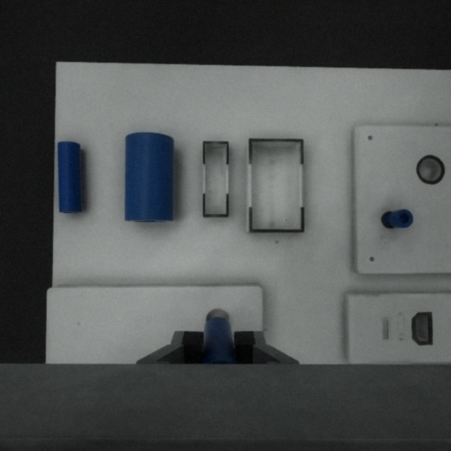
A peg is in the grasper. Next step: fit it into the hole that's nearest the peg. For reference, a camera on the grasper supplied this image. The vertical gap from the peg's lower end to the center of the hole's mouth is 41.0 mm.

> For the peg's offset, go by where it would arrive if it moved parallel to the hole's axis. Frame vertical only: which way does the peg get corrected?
Toward the bottom

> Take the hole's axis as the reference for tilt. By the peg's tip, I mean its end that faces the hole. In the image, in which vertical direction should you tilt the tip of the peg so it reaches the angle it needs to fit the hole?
Down

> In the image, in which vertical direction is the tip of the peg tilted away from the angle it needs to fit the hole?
Up

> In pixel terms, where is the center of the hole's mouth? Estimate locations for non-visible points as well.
[217, 320]

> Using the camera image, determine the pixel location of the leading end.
[217, 329]

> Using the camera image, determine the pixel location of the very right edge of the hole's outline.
[229, 320]

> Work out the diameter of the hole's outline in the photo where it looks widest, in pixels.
24 px

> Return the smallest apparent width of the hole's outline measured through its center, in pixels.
24 px

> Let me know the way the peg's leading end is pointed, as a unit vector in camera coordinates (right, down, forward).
[-0.04, -0.12, 0.99]

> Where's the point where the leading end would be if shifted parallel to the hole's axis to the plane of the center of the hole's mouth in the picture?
[216, 313]

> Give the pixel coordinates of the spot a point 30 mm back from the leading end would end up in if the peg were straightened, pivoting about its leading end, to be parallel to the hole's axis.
[218, 346]
